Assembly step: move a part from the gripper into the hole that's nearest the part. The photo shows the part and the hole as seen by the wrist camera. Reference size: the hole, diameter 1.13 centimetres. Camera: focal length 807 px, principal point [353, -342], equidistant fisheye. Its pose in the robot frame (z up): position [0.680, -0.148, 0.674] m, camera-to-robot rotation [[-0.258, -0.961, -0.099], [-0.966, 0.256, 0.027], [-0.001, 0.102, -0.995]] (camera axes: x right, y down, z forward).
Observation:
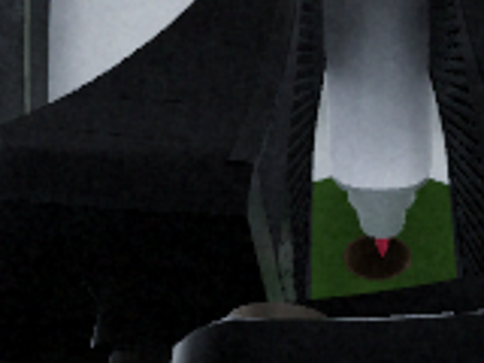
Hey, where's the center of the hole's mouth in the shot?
[377, 256]
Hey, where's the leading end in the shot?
[382, 255]
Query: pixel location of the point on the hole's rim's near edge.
[377, 278]
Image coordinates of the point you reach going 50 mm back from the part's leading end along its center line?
[378, 21]
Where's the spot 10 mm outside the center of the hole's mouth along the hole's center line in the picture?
[377, 221]
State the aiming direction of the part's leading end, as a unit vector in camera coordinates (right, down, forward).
[0.03, 1.00, 0.05]
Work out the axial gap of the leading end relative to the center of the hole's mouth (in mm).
5.0 mm
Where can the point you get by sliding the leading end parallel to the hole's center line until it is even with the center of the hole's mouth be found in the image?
[382, 272]
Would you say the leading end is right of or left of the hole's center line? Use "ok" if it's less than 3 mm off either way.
ok
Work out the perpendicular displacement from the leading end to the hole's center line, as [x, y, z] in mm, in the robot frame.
[0.2, 0.8, -4.2]
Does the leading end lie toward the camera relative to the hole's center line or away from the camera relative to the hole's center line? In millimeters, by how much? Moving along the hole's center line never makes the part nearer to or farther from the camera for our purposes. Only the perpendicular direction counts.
toward, 4.1 mm
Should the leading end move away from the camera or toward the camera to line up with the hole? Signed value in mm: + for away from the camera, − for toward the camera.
+4.1
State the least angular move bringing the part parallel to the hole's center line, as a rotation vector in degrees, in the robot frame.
[-1, -3, -1]
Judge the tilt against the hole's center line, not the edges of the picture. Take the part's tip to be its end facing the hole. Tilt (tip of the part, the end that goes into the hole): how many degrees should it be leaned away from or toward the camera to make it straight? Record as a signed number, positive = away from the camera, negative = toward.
3°
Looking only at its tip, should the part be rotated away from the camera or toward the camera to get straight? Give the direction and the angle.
Away from the camera, 3°
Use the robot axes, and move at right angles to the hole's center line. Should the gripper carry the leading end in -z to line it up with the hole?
yes
